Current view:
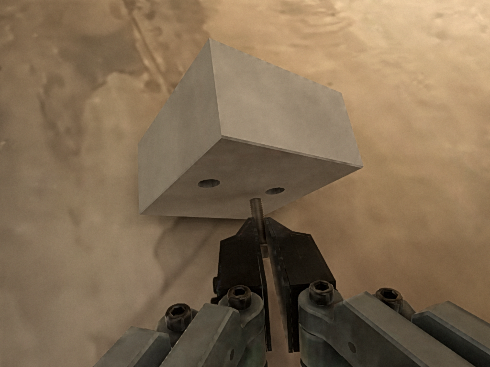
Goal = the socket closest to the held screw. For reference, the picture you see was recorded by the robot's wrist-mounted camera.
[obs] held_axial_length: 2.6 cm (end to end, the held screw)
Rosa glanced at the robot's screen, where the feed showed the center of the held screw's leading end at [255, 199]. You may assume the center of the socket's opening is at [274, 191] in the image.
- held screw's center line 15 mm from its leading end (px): [260, 232]
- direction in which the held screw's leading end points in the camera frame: [-0.13, -0.93, 0.35]
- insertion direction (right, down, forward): [-0.14, -0.92, 0.36]
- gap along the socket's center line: 3.6 mm
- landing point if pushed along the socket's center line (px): [254, 191]
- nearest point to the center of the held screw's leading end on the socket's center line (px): [276, 198]
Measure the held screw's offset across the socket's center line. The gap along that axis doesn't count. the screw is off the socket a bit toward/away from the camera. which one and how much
toward, 3.8 mm
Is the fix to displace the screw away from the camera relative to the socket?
Yes
